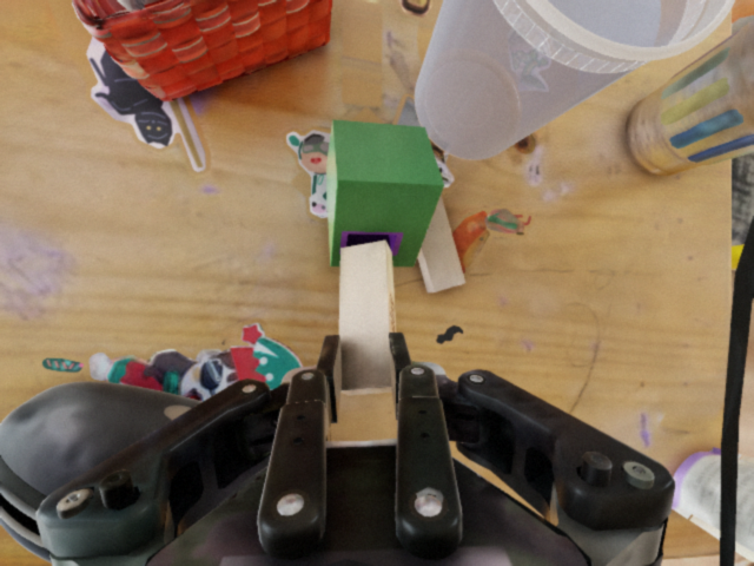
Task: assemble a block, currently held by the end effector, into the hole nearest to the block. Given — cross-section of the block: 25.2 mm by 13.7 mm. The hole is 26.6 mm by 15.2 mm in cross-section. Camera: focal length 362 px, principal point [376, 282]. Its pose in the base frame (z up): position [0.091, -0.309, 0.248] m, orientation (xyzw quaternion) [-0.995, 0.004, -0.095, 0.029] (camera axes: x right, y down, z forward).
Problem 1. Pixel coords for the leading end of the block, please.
[366, 250]

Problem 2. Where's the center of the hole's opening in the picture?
[370, 244]

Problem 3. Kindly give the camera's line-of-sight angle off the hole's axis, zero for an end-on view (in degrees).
49 deg

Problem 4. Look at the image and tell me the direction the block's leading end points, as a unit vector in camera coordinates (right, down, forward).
[-0.03, -0.90, 0.44]

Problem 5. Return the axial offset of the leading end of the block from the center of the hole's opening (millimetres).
4 mm

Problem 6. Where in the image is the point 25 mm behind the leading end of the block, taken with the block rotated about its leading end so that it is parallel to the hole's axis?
[371, 288]

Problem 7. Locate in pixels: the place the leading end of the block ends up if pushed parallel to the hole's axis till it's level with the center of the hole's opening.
[365, 244]

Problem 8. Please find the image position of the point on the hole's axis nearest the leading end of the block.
[371, 249]

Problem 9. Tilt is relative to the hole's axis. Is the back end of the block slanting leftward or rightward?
It slants leftward.

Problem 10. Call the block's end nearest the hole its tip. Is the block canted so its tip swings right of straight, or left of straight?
Right

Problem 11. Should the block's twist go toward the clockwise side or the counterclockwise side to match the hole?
clockwise

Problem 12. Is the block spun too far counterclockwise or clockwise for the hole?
Counterclockwise

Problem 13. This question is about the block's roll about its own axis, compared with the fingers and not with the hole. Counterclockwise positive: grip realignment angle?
-17°

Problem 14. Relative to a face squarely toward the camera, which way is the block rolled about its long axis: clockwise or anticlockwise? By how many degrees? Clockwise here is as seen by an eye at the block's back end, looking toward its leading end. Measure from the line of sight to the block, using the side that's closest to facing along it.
anticlockwise, 17 deg

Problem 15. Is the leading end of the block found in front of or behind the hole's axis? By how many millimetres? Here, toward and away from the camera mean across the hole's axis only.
0 mm

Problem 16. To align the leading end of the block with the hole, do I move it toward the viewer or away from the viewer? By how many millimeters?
0 mm

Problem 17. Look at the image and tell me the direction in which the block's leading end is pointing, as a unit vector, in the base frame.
[0.06, 0.92, -0.39]

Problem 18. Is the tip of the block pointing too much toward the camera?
Yes

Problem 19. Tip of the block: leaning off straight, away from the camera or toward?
Toward

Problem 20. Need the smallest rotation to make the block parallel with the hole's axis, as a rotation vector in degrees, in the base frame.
[-9, 2, 3]

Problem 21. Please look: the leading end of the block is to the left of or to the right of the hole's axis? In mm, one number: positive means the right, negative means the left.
-3

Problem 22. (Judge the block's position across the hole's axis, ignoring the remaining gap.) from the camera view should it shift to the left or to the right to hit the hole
to the right

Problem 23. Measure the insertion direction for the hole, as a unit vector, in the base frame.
[0.00, 0.84, -0.54]

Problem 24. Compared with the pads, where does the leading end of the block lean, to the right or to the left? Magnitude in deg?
right, 1 deg

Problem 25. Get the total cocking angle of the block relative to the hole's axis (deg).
10 deg
